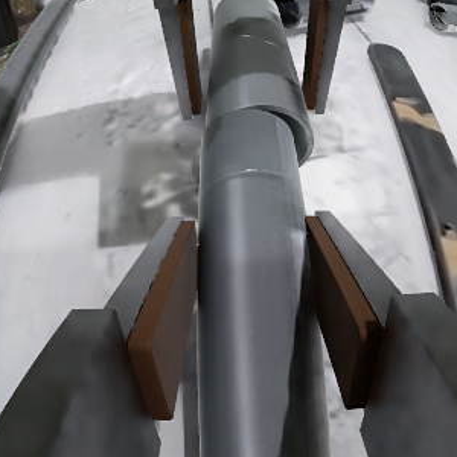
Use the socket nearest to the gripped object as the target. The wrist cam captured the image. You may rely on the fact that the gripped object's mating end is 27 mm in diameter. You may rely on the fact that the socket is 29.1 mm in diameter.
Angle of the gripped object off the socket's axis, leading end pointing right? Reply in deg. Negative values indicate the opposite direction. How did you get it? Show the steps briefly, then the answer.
Leading end at [247, 143]
50 mm back along its center line: [252, 310]
If it were straight, that would be at [260, 308]
The difference has a component of 7.7 px left
At about 4.51 px/mm, that's 7.7 / 4.51 = 1.7 mm
Its tail end leans asin(1.7 / 50) = 2° that way, so its leading end points right
Answer: 2
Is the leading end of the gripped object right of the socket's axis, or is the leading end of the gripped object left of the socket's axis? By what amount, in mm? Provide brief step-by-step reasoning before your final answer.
Leading end at [247, 143], socket at [259, 146]
Gap along the axis ≈ 1.3 mm
Pushed straight in, it lands at [247, 140]
Its miss has a component of 12.0 px left
Scale that way ≈ 3.37 px/mm
Offset = 12.0 / 3.37 = 3.6 mm
Answer: left, 3.6 mm
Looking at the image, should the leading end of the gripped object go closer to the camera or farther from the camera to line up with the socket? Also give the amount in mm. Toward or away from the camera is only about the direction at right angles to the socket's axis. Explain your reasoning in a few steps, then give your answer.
Leading end at [247, 143], socket at [259, 146]
Gap along the axis ≈ 1.3 mm
Pushed straight in, it lands at [247, 140]
Its miss has a component of 7.4 px closer to the camera
Scale that way ≈ 2.34 px/mm
Offset = 7.4 / 2.34 = 3.2 mm
Answer: farther, 3.2 mm
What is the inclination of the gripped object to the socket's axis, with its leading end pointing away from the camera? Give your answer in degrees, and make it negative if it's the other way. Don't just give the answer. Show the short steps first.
If it were straight, the gripped object would be seen about 44° from end-on
It's seen about 46° from end-on
Its tail end leans 46 - 44 = 2° farther from the camera, so its leading end points closer to the camera
Answer: -2
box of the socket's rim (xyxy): [211, 109, 308, 176]
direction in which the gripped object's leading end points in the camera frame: [-0.06, -0.92, 0.38]
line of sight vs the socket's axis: 45°
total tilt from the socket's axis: 2°
